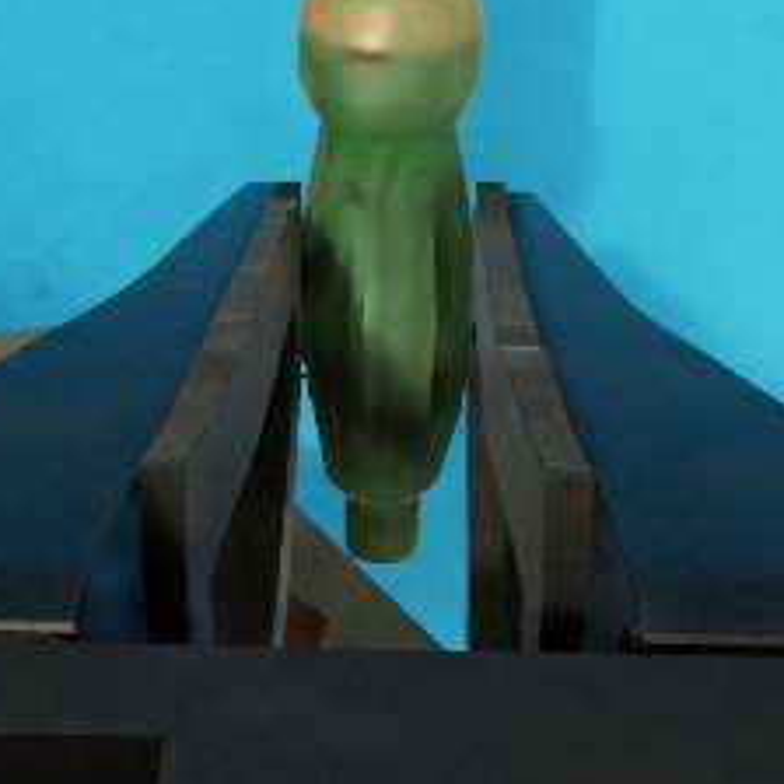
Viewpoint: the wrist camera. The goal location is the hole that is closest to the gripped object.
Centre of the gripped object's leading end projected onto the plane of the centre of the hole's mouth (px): (351,650)

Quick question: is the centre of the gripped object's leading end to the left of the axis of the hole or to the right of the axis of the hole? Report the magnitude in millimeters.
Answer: Right, 10.1 mm

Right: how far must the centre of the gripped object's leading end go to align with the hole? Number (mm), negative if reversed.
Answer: -10.1
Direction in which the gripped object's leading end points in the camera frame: [-0.03, 0.92, 0.40]
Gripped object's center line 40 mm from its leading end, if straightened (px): (494,149)
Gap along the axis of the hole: 11.9 mm
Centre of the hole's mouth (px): (245,631)

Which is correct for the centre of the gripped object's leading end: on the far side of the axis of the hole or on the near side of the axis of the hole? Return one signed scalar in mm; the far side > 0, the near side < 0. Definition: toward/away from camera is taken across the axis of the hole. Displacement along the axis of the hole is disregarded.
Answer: 1.4
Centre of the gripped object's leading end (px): (381,546)
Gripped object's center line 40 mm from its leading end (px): (388,133)

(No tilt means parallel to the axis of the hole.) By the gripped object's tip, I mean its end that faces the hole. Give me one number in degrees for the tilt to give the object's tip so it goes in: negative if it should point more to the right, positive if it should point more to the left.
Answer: +13°

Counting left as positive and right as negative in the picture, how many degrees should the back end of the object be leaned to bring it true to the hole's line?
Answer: -13°
